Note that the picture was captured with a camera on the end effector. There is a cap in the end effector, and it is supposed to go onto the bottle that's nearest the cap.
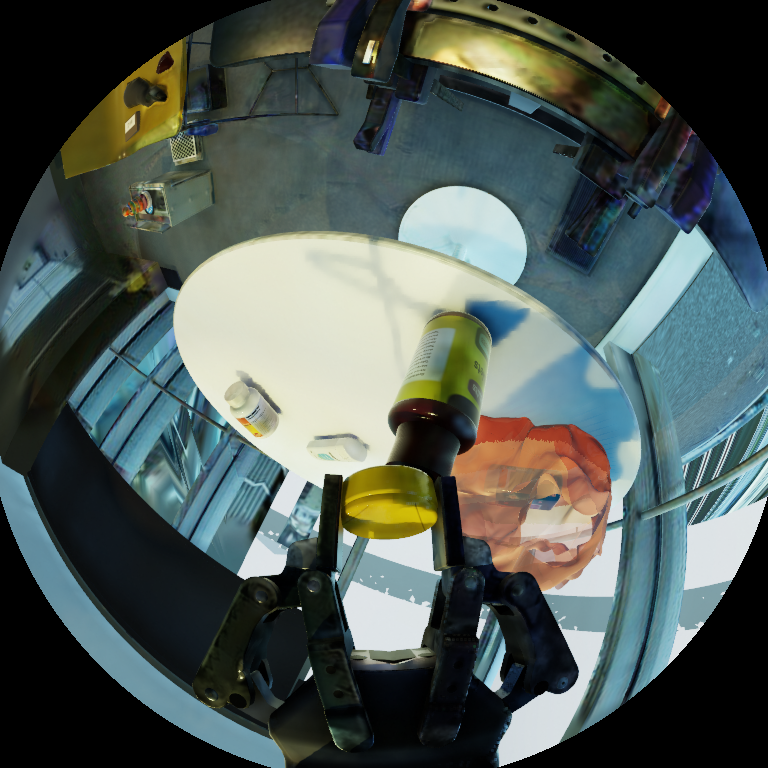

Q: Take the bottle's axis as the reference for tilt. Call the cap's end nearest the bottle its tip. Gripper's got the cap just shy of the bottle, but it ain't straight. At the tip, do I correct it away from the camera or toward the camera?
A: Toward

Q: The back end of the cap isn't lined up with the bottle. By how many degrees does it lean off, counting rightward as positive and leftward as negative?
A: +20.9°

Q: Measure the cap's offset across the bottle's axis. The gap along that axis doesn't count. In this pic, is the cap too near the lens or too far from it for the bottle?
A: Too near

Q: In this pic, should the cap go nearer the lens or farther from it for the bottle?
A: Farther

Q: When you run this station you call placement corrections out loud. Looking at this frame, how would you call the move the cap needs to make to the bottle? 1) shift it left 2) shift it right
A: 2

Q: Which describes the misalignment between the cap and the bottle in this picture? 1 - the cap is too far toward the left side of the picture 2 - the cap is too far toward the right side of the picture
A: 1

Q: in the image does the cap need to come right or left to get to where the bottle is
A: right
